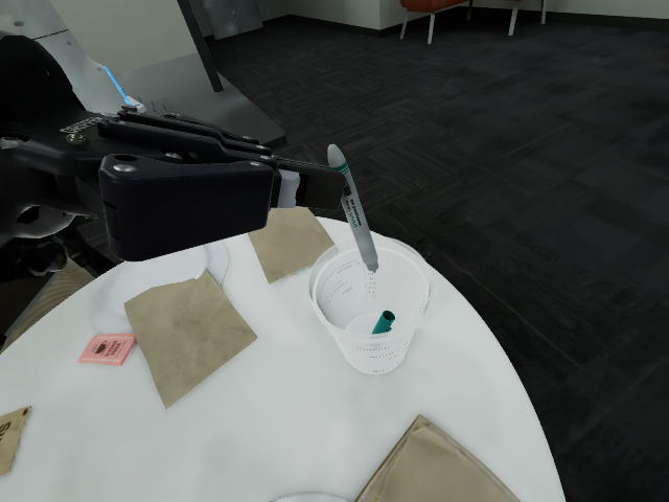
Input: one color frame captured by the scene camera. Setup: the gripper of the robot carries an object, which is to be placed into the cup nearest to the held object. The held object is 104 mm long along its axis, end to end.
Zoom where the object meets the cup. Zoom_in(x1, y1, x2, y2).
zoom_in(230, 90, 510, 370)
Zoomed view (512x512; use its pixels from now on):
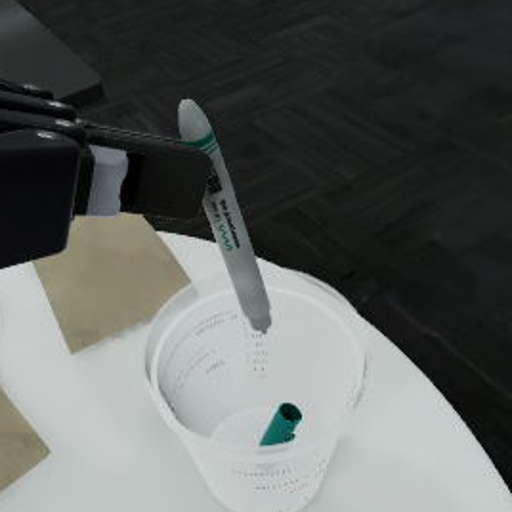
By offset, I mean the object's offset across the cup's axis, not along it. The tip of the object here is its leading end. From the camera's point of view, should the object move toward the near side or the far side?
Toward the near side.
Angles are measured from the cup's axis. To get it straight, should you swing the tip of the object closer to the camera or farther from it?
farther
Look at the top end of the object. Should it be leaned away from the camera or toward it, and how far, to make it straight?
Toward the camera, 4 degrees
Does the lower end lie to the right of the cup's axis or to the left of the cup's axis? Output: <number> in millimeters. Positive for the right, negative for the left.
5.6
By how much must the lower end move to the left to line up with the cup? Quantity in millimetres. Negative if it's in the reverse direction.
5.6
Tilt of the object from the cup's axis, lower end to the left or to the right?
right
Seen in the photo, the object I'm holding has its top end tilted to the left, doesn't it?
Yes
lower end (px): (264, 333)
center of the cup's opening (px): (252, 343)
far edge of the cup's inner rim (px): (247, 267)
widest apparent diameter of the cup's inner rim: 222 px
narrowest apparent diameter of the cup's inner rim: 178 px
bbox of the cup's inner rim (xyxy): [145, 267, 366, 445]
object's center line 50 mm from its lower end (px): (233, 242)
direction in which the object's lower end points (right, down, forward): [0.32, 0.70, 0.64]
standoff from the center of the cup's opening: 0.5 mm
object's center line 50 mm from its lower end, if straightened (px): (260, 244)
